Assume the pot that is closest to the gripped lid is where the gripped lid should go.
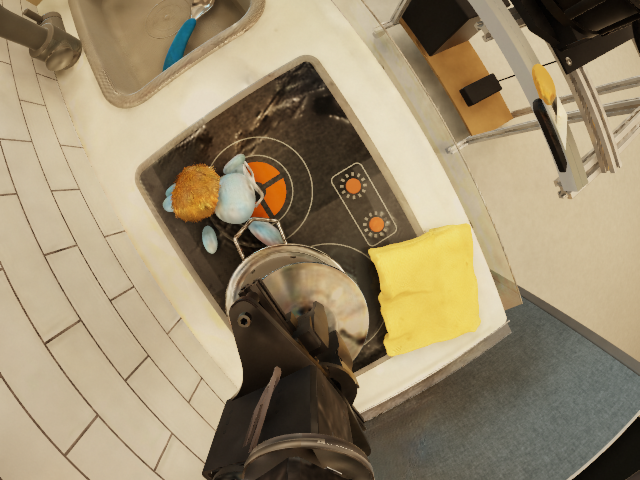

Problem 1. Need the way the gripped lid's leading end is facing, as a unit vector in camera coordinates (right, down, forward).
[-0.23, -0.06, 0.97]
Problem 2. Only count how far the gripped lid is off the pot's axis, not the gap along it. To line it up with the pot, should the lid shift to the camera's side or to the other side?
the other side
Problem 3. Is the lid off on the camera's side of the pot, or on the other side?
the camera's side
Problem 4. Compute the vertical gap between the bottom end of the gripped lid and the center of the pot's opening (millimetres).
46.9
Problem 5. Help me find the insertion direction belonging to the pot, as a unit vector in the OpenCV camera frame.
[-0.04, -0.17, 0.99]
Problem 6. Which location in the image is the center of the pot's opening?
(289, 309)
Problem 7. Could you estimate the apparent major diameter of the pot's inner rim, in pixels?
113
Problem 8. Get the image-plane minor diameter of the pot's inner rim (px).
104
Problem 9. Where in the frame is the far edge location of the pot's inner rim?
(287, 358)
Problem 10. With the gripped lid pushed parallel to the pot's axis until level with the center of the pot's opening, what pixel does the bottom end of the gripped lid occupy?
(306, 300)
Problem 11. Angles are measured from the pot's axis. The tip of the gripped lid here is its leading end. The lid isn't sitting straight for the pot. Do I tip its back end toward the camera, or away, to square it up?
Away
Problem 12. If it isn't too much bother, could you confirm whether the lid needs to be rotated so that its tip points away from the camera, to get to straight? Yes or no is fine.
No
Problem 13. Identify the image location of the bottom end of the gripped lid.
(306, 327)
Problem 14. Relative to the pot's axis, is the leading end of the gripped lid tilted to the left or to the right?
left
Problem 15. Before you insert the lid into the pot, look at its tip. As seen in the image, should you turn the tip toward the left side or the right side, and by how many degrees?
The right side, 10 degrees
